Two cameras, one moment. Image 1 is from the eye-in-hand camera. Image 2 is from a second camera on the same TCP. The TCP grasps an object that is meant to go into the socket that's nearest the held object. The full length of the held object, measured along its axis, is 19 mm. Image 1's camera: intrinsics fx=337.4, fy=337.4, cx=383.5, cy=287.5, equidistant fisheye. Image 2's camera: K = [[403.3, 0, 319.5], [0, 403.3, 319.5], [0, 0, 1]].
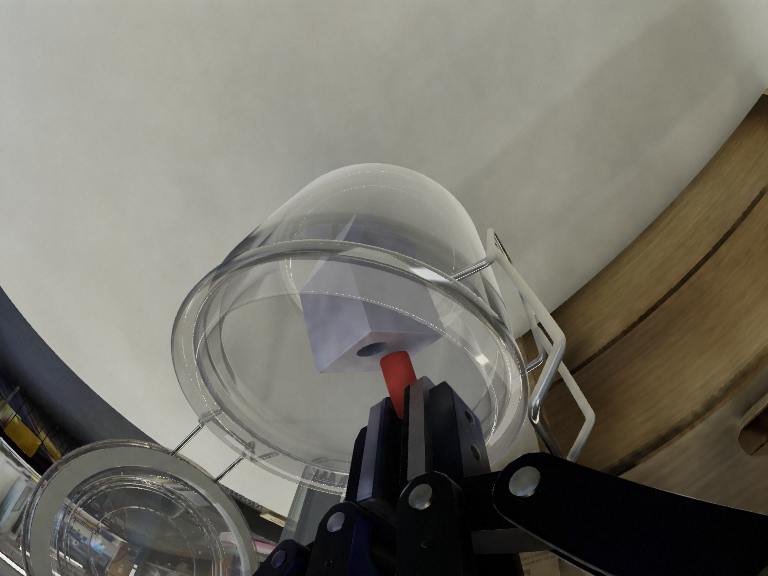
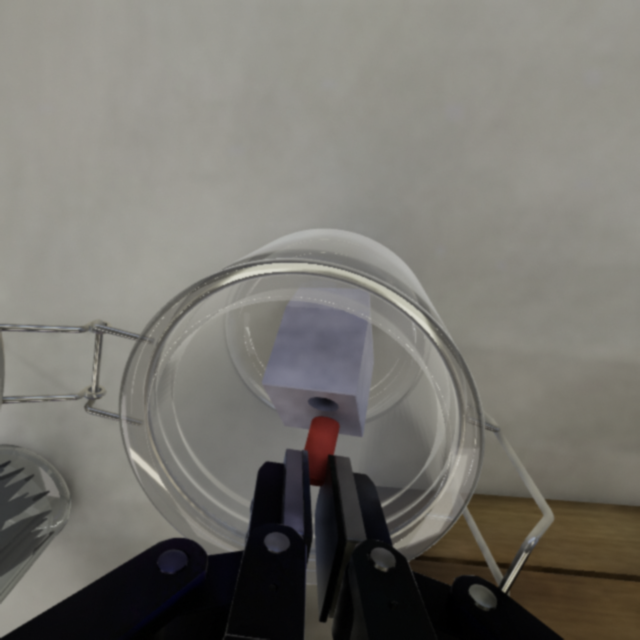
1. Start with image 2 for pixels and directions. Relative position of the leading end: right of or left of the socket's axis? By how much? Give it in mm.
right, 2 mm
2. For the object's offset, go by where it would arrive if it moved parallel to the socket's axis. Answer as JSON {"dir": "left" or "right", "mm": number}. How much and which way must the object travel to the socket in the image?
{"dir": "left", "mm": 2}
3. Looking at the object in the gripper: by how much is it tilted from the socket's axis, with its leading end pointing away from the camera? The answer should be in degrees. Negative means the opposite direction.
0
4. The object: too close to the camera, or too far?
Too far
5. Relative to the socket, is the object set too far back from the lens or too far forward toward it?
Too far back from the lens, 7 mm.
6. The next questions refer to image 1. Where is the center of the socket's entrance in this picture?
(372, 349)
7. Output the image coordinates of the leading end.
(393, 356)
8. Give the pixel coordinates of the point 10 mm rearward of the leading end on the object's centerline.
(403, 386)
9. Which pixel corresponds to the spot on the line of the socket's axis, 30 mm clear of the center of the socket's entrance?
(403, 445)
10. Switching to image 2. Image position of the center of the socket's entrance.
(323, 404)
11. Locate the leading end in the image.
(326, 421)
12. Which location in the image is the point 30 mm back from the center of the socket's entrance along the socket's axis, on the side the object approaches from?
(301, 504)
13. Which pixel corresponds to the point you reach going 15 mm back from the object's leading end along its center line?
(316, 467)
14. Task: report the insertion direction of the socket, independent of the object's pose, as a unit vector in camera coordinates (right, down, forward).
[0.20, -0.79, 0.57]
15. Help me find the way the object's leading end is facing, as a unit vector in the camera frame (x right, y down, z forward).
[0.21, -0.80, 0.57]
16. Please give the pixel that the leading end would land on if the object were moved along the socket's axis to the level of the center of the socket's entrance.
(327, 414)
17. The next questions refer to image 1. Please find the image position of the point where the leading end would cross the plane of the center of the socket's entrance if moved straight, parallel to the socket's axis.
(390, 349)
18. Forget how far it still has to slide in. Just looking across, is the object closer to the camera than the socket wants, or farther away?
farther away
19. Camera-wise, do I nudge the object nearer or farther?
nearer
